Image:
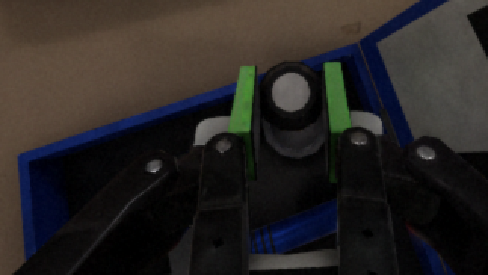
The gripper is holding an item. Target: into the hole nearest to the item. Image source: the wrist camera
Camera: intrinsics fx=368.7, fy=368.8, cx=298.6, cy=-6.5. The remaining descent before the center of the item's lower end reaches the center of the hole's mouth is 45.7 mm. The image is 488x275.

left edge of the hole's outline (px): (268, 120)

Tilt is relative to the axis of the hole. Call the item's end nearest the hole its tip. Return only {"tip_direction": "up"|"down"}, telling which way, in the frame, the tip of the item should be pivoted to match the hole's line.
{"tip_direction": "up"}

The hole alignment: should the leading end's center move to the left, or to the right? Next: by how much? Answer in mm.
right, 1.3 mm

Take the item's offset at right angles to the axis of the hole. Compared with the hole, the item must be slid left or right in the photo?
Right
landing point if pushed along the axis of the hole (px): (294, 102)

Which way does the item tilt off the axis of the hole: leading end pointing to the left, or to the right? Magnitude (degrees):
left, 0.4 deg

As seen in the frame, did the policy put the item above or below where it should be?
Above

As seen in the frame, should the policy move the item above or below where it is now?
Below
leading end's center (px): (292, 99)
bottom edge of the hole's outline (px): (296, 151)
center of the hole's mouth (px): (296, 120)
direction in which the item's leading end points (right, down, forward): [0.00, 0.38, 0.93]
